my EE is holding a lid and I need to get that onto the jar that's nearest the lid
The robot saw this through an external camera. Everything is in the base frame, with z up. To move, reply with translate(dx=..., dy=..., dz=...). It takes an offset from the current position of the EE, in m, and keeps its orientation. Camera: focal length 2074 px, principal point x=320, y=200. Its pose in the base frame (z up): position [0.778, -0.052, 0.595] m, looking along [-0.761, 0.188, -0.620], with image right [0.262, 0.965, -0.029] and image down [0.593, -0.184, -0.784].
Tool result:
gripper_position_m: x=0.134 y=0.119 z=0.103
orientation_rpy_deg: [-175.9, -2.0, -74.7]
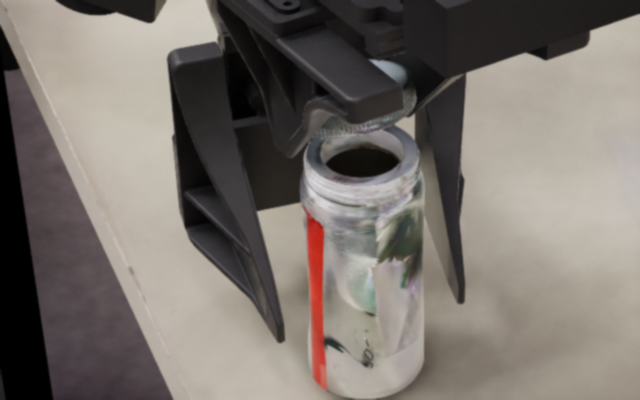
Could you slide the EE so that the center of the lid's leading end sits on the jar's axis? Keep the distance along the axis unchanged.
translate(dx=0.009, dy=0.002, dz=0.000)
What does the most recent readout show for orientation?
[-175.9, -2.0, -74.7]
